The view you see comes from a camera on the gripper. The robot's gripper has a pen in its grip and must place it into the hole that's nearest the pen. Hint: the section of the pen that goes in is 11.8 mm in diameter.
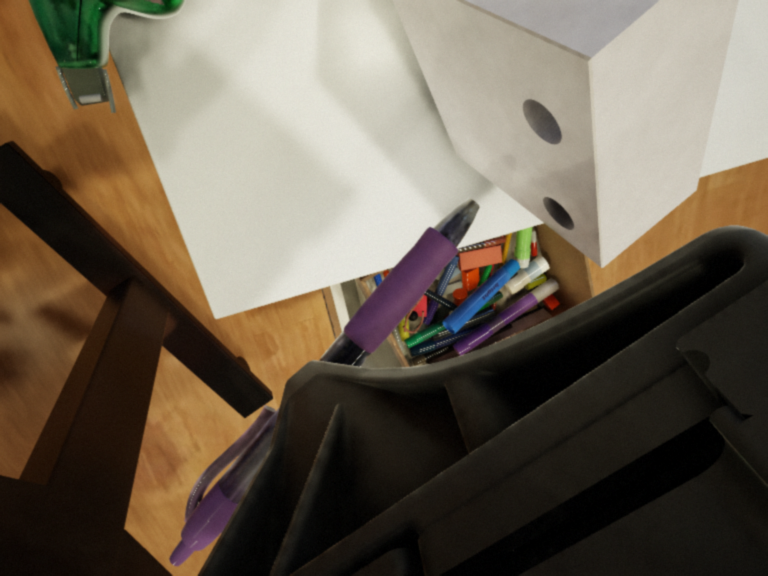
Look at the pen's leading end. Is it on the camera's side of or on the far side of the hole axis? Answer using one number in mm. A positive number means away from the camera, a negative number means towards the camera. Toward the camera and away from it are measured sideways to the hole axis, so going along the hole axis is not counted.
+2.7
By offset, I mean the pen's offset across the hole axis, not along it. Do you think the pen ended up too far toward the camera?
No
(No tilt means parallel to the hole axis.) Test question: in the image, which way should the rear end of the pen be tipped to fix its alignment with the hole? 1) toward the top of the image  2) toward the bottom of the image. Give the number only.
1
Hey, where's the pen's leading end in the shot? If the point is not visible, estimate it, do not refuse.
[474, 202]
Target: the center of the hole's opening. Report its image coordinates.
[541, 122]
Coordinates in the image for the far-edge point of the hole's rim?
[533, 130]
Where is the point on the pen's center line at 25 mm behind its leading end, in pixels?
[420, 267]
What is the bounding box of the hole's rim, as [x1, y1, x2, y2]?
[522, 99, 561, 144]
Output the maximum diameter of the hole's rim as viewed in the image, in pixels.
54
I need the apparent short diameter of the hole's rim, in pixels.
24
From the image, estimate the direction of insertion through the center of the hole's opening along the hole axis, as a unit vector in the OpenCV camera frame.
[0.76, -0.64, -0.03]
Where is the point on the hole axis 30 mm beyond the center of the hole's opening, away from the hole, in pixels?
[461, 189]
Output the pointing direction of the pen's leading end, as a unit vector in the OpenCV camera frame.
[0.64, -0.77, -0.04]
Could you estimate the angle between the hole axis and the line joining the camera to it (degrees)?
66.3
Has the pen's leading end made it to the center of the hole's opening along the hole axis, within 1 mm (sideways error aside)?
No
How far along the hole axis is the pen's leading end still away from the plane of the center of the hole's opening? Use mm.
29.0 mm
